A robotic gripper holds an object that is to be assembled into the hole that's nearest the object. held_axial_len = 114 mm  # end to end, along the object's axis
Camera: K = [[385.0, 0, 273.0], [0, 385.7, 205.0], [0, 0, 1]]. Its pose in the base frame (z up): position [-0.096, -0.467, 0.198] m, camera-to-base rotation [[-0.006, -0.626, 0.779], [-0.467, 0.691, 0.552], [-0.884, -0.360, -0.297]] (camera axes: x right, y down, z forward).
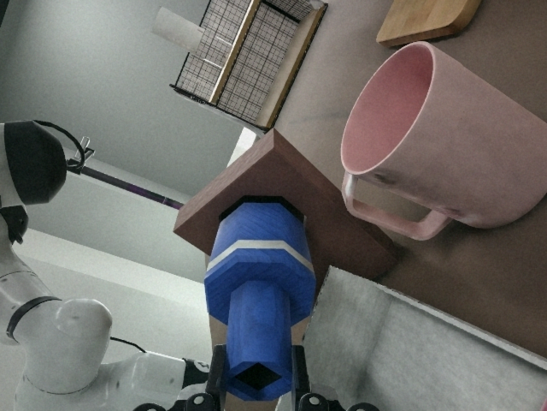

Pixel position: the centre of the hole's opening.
[262, 229]

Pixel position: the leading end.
[261, 236]

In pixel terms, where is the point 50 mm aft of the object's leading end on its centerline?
[260, 286]

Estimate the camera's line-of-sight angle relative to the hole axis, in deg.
42°

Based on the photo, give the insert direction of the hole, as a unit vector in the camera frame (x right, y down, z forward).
[-0.01, -0.63, 0.78]

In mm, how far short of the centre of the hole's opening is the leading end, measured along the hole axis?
3.4 mm

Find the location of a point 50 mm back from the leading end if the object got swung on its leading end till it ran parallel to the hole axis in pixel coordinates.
[260, 290]

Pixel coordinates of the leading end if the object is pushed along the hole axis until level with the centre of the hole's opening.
[261, 232]

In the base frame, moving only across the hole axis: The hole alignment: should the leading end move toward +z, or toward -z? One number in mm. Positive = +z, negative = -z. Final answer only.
0.9

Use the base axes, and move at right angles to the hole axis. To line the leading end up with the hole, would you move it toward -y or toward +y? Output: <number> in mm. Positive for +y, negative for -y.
-3.2

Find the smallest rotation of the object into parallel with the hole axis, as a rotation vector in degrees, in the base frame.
[0, -2, -4]

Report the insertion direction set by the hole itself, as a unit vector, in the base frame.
[1.00, 0.00, 0.00]

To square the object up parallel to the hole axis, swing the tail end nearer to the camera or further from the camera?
further

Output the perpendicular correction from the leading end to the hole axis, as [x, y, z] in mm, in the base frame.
[0.0, -3.2, 0.9]

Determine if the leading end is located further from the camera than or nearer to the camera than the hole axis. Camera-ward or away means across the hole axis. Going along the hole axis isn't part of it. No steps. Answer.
further

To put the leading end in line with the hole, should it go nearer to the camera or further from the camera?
nearer
